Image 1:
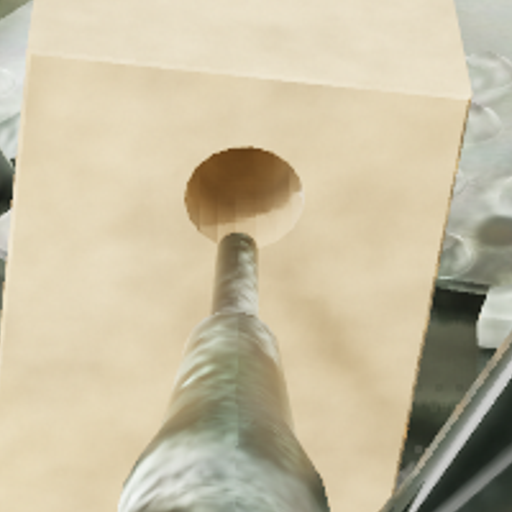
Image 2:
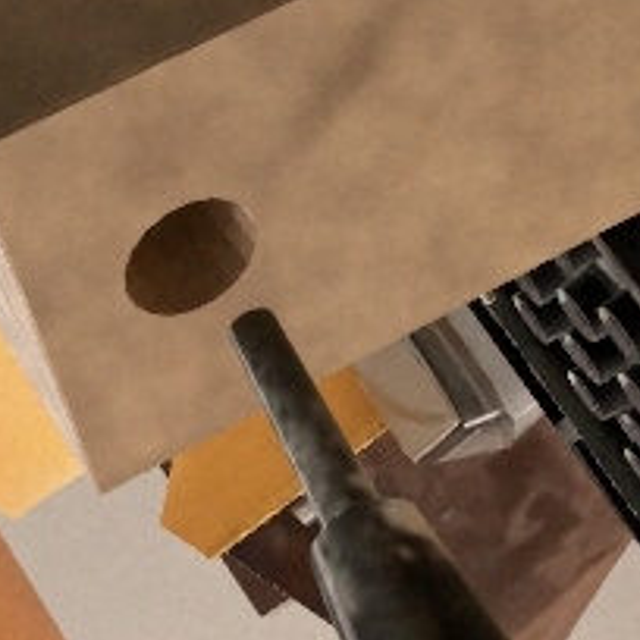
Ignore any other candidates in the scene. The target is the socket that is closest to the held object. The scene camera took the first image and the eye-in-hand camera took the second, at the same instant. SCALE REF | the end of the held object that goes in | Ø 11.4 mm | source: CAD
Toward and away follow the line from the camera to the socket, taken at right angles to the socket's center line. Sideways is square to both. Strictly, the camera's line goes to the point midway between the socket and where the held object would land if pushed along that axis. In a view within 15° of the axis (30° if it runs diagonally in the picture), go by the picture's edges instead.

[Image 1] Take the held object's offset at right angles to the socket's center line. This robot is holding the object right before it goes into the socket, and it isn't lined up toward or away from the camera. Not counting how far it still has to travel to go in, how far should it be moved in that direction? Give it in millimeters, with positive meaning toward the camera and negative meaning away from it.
+1 mm

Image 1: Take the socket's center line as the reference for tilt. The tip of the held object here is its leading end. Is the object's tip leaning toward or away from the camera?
It's leaning away from the camera.

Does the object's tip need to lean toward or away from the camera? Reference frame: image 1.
It needs to lean toward the camera.

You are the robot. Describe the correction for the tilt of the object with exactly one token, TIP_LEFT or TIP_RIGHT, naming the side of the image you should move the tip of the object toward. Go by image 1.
TIP_LEFT

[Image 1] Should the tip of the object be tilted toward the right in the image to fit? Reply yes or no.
no

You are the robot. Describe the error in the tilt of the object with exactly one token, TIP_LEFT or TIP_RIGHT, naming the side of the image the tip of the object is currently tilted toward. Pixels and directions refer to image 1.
TIP_RIGHT

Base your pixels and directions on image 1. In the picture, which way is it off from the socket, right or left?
left

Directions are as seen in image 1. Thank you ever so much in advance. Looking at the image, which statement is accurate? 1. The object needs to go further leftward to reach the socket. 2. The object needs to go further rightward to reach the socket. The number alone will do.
2

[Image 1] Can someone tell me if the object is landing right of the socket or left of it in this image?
It's landing left of it.
